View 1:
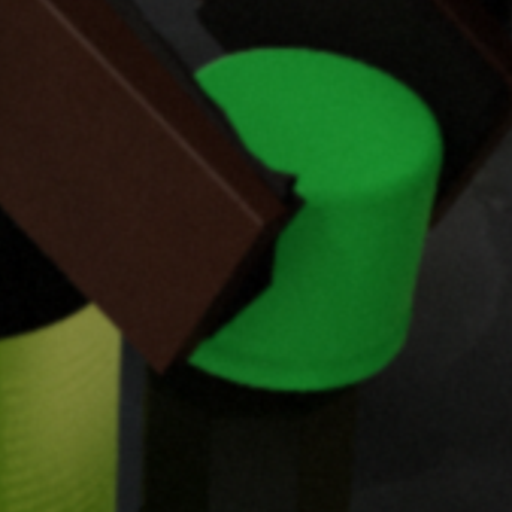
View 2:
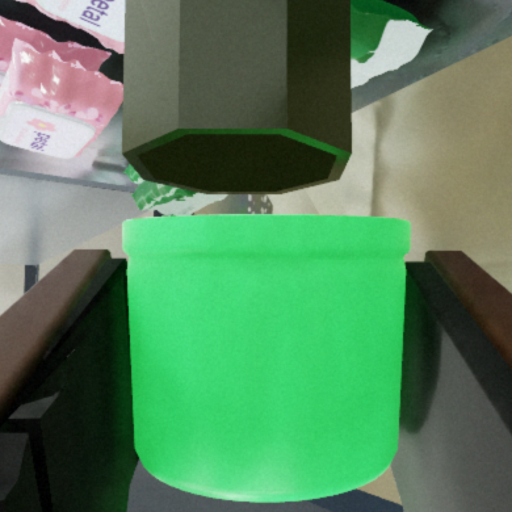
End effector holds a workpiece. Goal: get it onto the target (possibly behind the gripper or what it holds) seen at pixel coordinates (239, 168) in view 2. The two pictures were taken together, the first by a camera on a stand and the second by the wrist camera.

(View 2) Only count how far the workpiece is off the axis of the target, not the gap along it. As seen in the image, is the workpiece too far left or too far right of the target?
Too far right

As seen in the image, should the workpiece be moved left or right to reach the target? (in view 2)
Left

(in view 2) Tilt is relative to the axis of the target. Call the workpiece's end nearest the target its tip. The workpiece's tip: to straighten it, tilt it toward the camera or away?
Away, by 8°.

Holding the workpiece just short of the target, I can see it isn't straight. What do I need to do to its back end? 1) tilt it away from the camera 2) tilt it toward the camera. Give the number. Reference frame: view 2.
2

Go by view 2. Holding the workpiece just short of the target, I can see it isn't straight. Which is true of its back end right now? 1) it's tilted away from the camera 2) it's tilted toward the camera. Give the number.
1
